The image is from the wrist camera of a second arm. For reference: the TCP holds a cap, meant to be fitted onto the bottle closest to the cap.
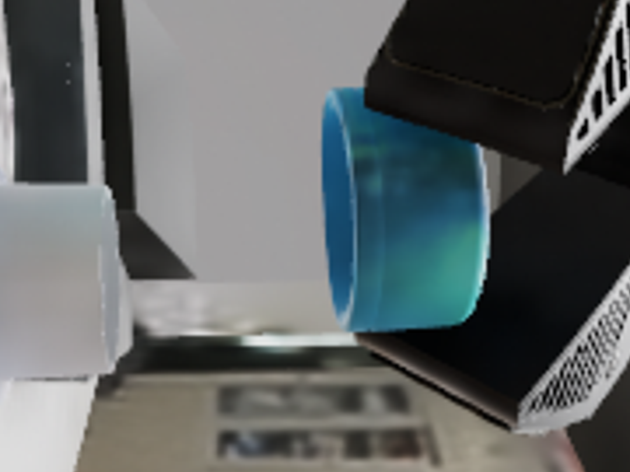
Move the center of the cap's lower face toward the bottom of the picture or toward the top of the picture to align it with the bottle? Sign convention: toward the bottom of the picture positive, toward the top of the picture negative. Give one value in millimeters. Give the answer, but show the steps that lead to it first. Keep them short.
Leading end at (337, 210), bottle at (111, 279)
Gap along the axis ≈ 30.5 mm
Pushed straight on, it lands at (109, 217)
Its miss has a component of 62.4 px toward the top of the picture
Scale that way ≈ 7.62 px/mm
Offset = 62.4 / 7.62 = 8.2 mm
So: 8.2
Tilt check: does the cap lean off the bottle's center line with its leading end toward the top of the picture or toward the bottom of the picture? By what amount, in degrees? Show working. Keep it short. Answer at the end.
Leading end at (337, 210)
10 mm back along its center line: (409, 207)
If it were straight, that would be at (409, 208)
The difference has a component of 1.5 px toward the top of the picture
At about 7.91 px/mm, that's 1.5 / 7.91 = 0.2 mm
Its back end leans asin(0.2 / 10) = 1° that way, so its leading end points toward the bottom of the picture
So: down, 1°
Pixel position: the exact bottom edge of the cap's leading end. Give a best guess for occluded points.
(341, 332)
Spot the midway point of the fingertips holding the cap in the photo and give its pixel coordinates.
(449, 255)
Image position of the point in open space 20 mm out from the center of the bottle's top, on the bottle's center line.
(261, 276)
